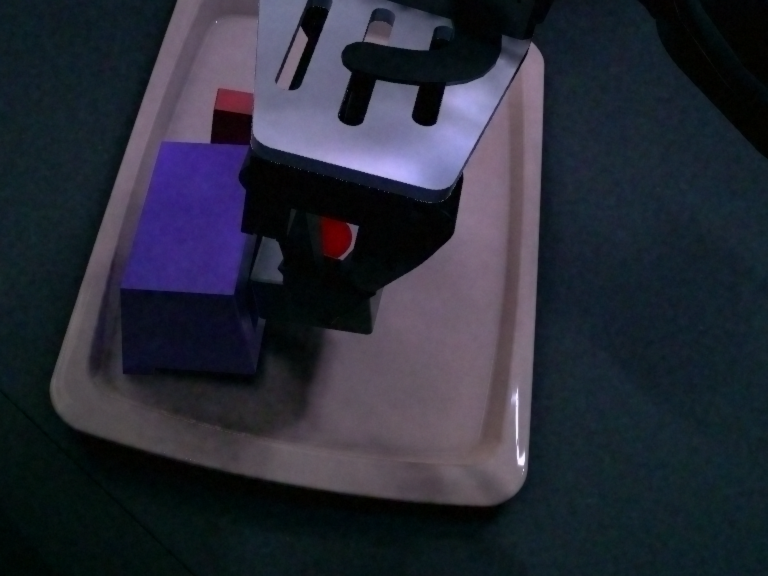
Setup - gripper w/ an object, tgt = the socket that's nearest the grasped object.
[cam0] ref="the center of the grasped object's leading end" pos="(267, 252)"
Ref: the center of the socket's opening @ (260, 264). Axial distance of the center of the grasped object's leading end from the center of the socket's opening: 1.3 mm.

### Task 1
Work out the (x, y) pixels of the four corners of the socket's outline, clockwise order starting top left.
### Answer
(265, 193), (274, 235), (255, 335), (244, 295)
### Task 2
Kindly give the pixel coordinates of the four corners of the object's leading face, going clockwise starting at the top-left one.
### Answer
(277, 186), (284, 227), (257, 319), (248, 279)
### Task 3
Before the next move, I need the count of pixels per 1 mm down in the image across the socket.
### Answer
3.2
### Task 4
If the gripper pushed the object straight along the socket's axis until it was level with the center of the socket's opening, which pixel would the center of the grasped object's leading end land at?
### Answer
(263, 251)
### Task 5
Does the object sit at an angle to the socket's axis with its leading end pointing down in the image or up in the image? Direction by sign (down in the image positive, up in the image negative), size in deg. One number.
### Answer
-3.1
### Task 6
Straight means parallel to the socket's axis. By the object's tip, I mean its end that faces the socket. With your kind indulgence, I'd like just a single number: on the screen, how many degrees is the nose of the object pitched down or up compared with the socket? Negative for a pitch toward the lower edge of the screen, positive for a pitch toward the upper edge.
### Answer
+3.1°
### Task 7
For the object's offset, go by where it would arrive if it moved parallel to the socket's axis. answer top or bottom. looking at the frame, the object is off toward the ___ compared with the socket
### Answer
top
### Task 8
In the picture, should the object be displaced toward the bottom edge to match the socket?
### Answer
Yes
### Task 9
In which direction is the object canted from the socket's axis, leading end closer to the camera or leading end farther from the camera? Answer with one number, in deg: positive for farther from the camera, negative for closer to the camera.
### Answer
+2.4
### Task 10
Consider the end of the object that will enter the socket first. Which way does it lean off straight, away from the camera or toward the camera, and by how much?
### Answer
Away from the camera, 2.4°
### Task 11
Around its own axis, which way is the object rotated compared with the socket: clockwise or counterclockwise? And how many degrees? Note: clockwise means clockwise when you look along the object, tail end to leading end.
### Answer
clockwise, 2.2°
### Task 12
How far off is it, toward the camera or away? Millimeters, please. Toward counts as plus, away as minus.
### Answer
-3.3 mm
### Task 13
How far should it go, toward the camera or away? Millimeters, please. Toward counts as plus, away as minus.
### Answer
+3.3 mm
